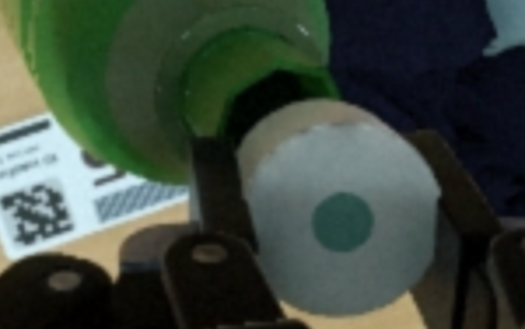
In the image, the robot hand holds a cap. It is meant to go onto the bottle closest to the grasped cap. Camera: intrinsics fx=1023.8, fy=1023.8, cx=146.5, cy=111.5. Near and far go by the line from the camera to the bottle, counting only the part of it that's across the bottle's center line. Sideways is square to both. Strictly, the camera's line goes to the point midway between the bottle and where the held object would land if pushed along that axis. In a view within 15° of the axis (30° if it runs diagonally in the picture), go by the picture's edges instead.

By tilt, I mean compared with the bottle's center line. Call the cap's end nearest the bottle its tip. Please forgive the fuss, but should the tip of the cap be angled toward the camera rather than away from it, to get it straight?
Yes

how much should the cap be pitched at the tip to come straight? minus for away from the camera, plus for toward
+17°

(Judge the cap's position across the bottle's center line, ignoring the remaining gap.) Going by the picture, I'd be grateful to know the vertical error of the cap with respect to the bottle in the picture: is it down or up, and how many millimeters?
Down, 3.2 mm

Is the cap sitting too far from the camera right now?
Yes

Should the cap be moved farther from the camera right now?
No

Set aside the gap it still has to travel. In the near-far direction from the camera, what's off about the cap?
It's too far from the camera.
